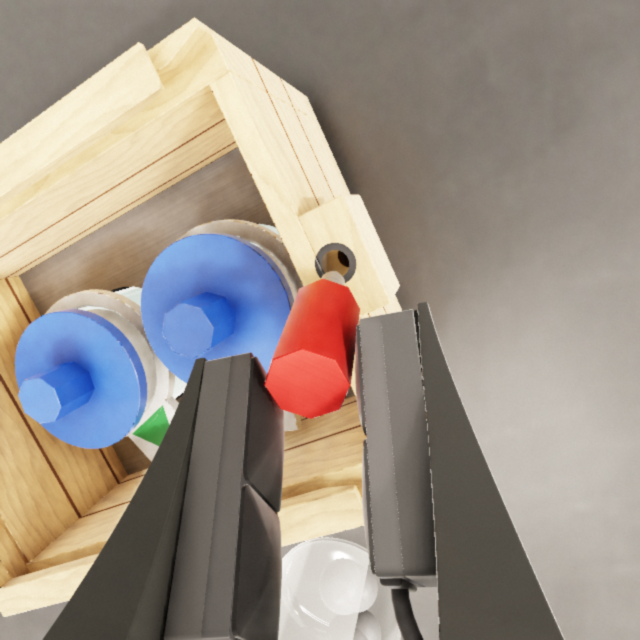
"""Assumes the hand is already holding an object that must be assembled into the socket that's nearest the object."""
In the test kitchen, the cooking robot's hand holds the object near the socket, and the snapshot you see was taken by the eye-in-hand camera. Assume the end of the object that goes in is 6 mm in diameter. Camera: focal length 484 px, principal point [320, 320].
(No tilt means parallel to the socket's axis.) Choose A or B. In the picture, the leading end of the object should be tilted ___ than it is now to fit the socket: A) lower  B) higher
A
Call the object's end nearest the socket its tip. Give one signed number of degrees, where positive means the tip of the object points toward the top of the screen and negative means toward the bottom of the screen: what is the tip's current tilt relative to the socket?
15
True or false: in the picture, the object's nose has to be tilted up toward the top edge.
False
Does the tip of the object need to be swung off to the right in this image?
Yes.
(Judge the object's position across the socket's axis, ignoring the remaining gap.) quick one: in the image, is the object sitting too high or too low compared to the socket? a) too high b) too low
b
